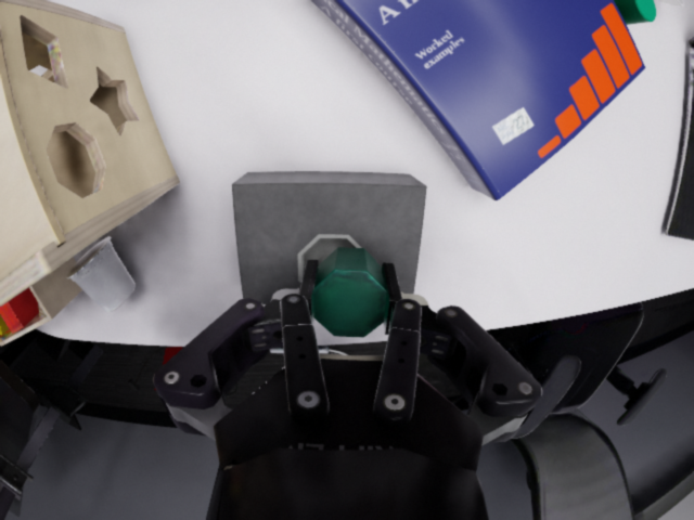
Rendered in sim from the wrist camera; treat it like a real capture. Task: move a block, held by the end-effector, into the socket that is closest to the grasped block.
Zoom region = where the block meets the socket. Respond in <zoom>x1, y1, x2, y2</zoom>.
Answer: <zoom>260, 180, 440, 360</zoom>
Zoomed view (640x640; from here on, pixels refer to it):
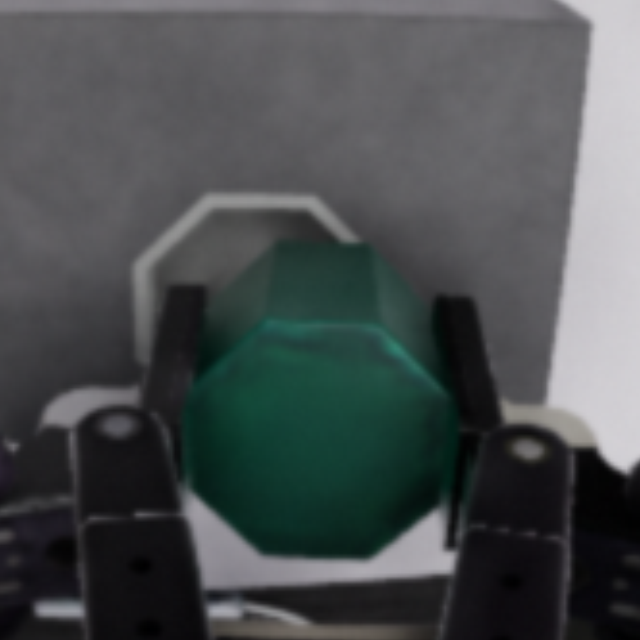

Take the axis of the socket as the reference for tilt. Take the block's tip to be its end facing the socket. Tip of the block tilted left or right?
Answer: Right

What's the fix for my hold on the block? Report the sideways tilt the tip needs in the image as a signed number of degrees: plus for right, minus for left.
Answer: -4°

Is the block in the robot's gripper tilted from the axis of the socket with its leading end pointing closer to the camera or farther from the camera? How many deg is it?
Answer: 6° farther

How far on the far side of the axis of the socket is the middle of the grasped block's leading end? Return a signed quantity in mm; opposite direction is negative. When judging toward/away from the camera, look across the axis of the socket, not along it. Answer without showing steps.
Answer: +3.9

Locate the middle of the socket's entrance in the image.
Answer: (258, 313)

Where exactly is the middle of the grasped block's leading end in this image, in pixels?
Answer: (318, 345)

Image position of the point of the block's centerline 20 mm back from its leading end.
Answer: (317, 393)

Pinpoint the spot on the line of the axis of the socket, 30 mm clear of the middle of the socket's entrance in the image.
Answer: (264, 399)

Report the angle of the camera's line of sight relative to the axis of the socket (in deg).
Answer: 26

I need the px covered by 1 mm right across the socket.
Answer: 5.7

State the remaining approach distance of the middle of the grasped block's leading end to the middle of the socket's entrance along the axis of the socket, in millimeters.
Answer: 7.2 mm

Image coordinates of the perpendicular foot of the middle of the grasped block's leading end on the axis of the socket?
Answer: (259, 331)

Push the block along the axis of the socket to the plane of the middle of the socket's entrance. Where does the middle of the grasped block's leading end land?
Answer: (315, 326)
